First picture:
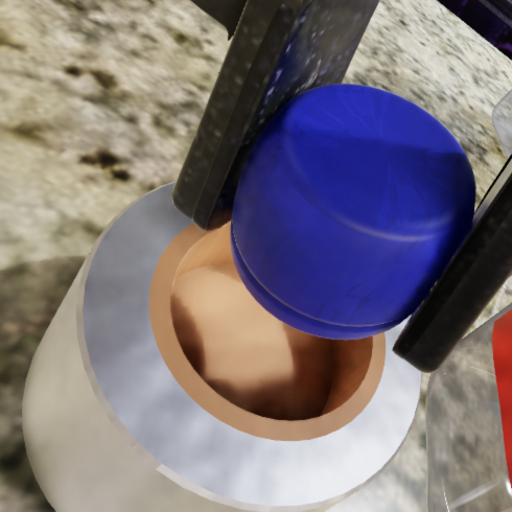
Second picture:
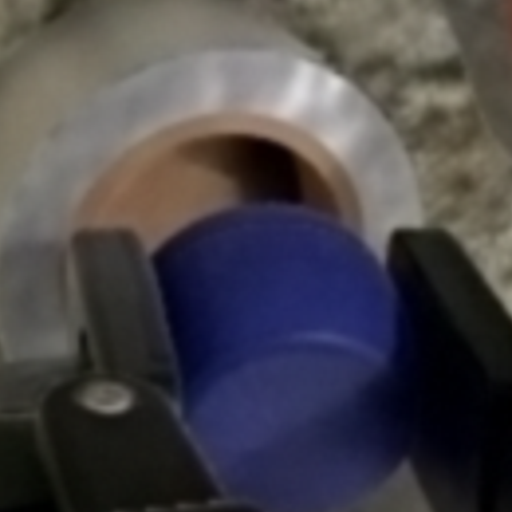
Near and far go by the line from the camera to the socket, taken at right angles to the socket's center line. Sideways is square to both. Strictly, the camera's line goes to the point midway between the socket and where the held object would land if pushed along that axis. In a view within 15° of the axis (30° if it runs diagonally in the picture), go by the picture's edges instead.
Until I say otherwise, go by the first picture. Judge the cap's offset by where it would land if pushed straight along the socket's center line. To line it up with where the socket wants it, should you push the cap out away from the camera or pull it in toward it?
Pull in
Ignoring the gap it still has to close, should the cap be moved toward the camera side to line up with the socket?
Yes
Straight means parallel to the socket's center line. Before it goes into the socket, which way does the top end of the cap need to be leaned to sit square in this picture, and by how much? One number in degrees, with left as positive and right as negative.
-10°
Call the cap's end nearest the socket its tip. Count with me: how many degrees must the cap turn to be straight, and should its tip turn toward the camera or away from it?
11 degrees, toward the camera.
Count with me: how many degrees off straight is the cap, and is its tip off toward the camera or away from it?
11 degrees, away from the camera.
